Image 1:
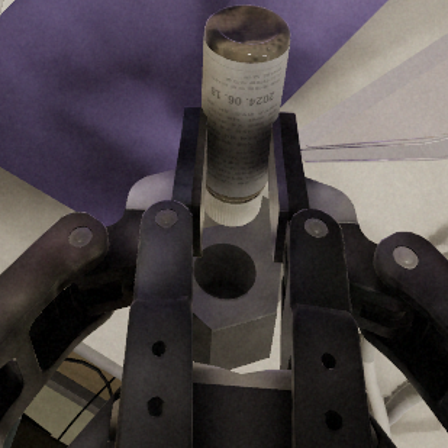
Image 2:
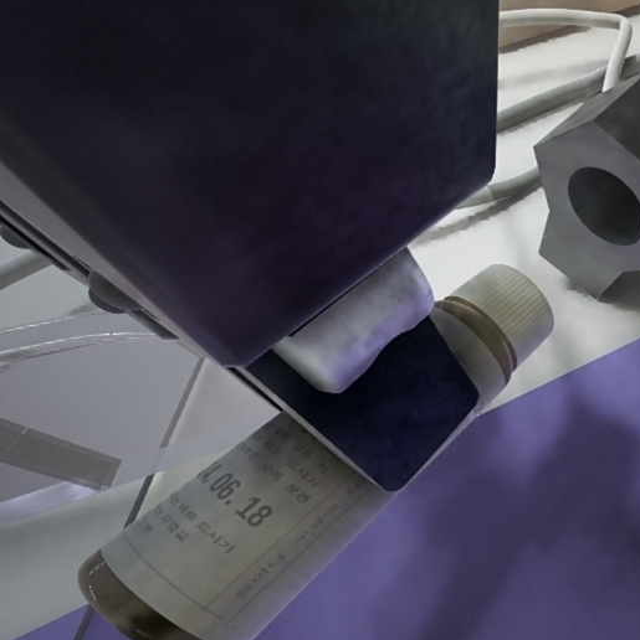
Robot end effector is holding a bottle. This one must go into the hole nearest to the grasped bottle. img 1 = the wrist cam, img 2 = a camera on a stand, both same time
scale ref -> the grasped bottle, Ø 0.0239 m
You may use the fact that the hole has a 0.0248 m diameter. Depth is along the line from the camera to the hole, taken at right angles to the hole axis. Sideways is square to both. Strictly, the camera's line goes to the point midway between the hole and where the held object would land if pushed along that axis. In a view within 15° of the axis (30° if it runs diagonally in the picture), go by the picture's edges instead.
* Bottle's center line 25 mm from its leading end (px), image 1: (235, 155)
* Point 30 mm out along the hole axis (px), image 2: (538, 280)
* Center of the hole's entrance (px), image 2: (605, 208)
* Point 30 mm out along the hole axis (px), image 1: (229, 216)
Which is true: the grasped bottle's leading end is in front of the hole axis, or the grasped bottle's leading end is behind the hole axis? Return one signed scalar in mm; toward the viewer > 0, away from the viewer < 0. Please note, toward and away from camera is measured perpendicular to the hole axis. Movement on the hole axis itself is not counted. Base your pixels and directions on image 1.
0
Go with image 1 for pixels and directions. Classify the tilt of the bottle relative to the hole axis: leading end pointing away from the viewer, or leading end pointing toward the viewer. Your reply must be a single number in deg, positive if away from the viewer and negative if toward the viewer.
7
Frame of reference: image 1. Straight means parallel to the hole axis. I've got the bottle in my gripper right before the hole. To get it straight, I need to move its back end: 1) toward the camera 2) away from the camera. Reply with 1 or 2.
2
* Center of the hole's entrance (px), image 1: (224, 269)
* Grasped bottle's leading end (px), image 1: (231, 201)
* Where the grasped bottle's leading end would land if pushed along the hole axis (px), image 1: (225, 269)
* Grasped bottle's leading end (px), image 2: (520, 300)
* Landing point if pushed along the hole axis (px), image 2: (605, 209)
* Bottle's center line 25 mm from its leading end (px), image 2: (438, 371)
